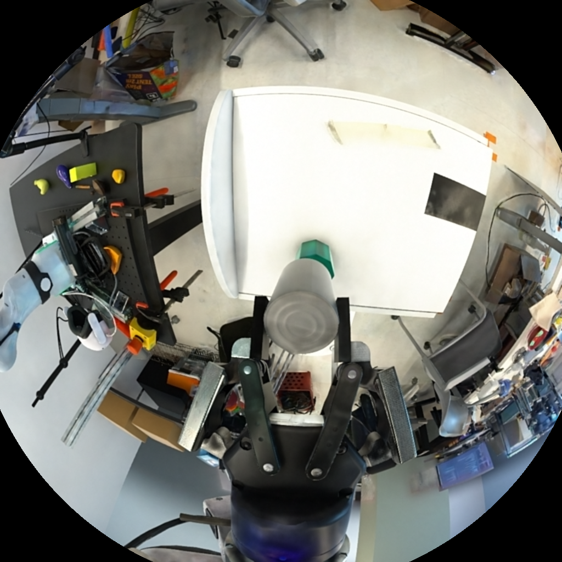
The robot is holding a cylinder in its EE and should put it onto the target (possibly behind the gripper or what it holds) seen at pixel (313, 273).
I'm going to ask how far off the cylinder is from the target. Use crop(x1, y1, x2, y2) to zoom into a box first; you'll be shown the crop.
crop(210, 210, 370, 370)
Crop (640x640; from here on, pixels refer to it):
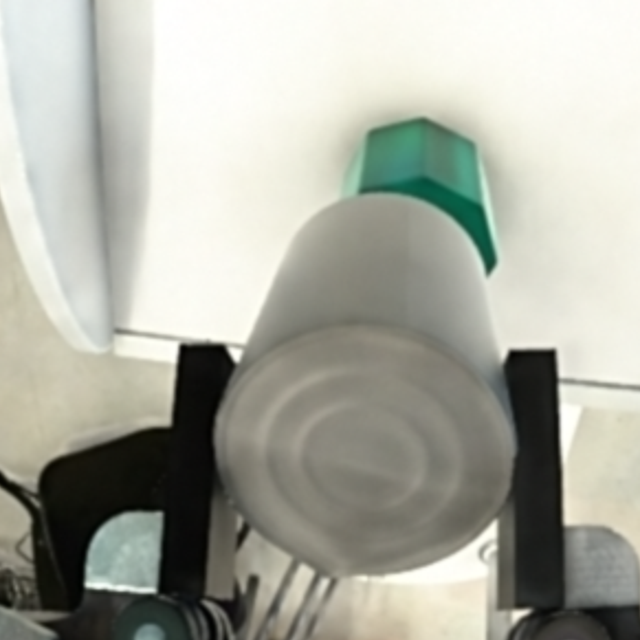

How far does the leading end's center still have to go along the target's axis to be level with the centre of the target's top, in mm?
31 mm

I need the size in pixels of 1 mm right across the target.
4.1

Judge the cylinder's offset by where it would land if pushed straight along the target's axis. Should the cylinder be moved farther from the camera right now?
Yes

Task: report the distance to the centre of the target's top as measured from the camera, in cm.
20.6 cm

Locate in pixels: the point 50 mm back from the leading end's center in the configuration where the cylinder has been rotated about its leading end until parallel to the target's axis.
(364, 461)

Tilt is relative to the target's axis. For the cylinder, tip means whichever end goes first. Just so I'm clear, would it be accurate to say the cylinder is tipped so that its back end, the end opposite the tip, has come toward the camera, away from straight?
Yes

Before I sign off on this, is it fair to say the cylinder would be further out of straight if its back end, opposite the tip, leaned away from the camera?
No

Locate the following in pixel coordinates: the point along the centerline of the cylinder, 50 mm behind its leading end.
(367, 420)

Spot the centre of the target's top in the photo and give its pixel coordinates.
(413, 254)
